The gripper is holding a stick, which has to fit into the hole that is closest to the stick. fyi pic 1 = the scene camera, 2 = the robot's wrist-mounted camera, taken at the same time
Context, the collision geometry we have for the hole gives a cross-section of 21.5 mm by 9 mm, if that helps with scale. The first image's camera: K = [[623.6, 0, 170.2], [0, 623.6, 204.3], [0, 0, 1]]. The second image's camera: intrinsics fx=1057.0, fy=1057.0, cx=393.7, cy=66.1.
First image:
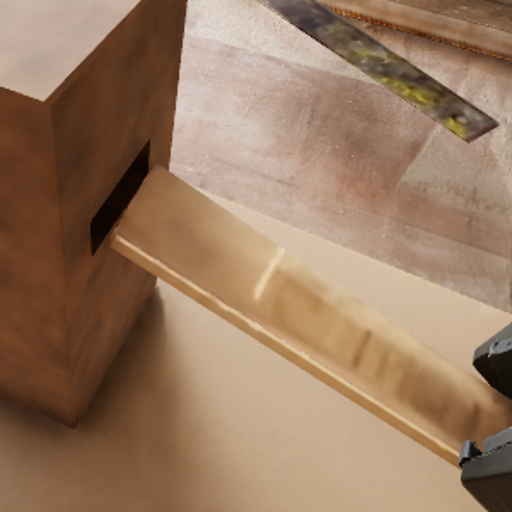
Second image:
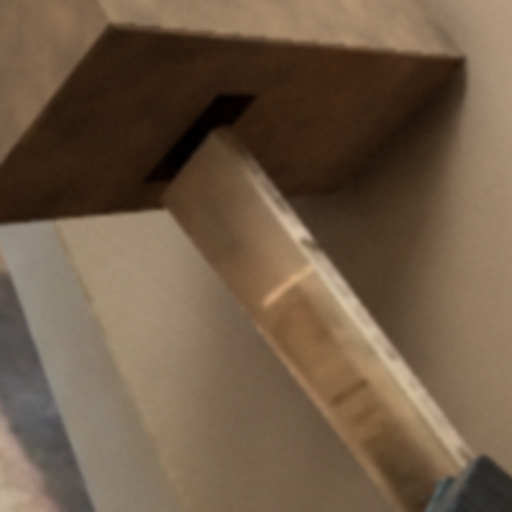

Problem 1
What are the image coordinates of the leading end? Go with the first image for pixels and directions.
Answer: x=128, y=198
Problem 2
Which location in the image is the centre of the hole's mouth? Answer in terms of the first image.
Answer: x=122, y=195
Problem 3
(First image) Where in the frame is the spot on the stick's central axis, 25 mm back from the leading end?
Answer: x=262, y=283
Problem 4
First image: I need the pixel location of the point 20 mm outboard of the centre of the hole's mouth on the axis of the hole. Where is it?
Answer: x=236, y=239
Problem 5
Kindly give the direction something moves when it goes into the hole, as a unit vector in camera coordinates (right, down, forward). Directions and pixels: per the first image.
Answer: [-0.91, -0.34, 0.21]
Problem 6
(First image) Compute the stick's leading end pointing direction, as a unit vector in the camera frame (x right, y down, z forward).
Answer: [-0.84, -0.54, 0.04]
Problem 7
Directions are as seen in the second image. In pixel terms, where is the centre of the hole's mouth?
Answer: x=200, y=138
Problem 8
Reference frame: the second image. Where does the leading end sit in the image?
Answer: x=190, y=156
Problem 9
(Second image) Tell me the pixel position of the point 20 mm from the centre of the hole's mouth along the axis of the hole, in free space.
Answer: x=262, y=243
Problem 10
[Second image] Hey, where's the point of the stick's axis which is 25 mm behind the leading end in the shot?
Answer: x=290, y=285
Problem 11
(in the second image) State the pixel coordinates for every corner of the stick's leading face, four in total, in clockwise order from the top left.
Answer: x=212, y=128, x=228, y=122, x=169, y=183, x=153, y=190
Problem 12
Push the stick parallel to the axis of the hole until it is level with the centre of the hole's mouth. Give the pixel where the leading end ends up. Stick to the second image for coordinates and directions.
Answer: x=184, y=146
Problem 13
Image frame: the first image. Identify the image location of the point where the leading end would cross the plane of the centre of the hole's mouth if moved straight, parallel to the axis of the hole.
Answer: x=117, y=194
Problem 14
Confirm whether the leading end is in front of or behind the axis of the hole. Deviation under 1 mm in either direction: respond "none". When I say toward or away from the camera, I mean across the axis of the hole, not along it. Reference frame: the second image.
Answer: none
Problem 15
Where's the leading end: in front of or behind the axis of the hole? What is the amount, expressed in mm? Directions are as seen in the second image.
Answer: 0.5 mm in front
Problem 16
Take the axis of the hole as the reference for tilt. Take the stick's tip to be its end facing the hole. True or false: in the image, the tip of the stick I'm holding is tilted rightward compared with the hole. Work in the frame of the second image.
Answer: False
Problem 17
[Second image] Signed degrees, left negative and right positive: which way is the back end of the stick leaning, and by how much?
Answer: +7°
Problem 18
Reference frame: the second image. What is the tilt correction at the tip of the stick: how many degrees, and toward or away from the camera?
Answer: 13° away from the camera
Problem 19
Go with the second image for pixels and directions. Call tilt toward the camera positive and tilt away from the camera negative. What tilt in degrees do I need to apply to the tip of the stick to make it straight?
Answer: -13°
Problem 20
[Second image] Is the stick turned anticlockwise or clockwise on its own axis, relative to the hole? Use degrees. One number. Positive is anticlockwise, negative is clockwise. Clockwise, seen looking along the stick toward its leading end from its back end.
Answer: +2
